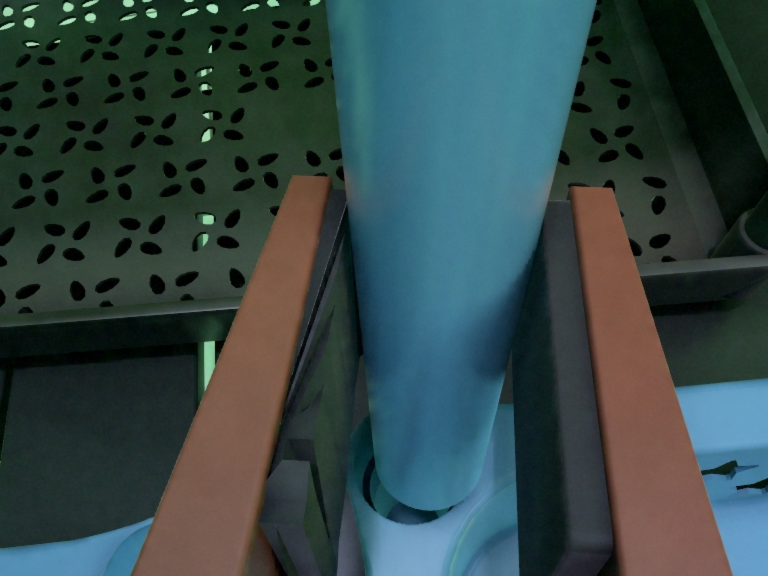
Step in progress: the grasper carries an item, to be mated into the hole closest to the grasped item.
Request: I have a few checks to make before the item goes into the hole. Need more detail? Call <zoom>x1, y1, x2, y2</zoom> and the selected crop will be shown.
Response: <zoom>170, 116, 630, 576</zoom>
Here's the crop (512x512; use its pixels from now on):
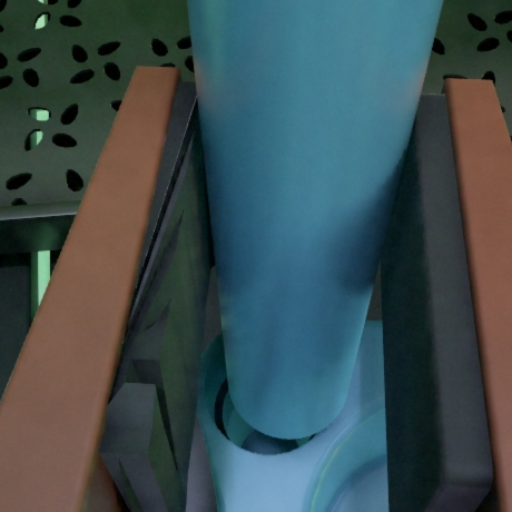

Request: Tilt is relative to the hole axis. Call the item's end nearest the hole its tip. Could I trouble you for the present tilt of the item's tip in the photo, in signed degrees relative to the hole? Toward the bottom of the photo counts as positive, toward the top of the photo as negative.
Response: +12.1°

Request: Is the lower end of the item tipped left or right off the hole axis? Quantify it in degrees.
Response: left, 1.0 deg

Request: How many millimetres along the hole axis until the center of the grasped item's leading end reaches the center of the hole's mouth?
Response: Unclear from nearly end-on: probably 0 to 12 mm. A side view would settle it.
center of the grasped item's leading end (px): [287, 384]
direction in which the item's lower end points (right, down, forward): [0.02, 0.65, 0.76]
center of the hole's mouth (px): [268, 387]
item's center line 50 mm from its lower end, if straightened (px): [298, 245]
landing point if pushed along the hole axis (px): [287, 389]
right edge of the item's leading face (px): [346, 384]
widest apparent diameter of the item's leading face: 119 px
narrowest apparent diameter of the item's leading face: 109 px
